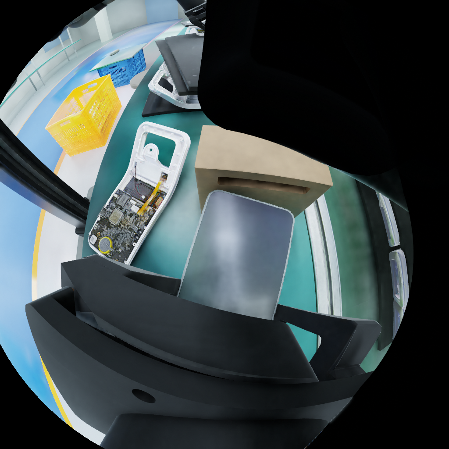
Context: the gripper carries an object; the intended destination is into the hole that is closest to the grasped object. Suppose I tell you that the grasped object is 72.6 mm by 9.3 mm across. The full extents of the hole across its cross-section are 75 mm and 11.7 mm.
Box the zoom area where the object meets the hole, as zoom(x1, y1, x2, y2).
zoom(170, 110, 400, 340)
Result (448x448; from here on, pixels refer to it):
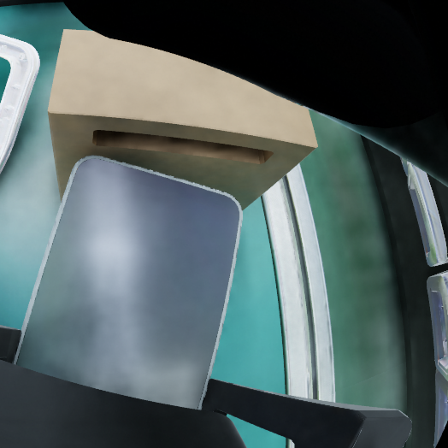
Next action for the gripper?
Swing the object's rear end 12° to the right, pivoting on its leading end. Shift the object 10.3 mm to the right and 10.4 mm nearer to the camera. Then push it straight in.
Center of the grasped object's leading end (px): [162, 177]
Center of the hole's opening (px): [186, 146]
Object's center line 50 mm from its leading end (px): [133, 295]
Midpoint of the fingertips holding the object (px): [112, 373]
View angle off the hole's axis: 59°
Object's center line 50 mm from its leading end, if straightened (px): [161, 298]
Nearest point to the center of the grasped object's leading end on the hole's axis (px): [187, 165]
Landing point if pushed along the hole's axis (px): [162, 160]
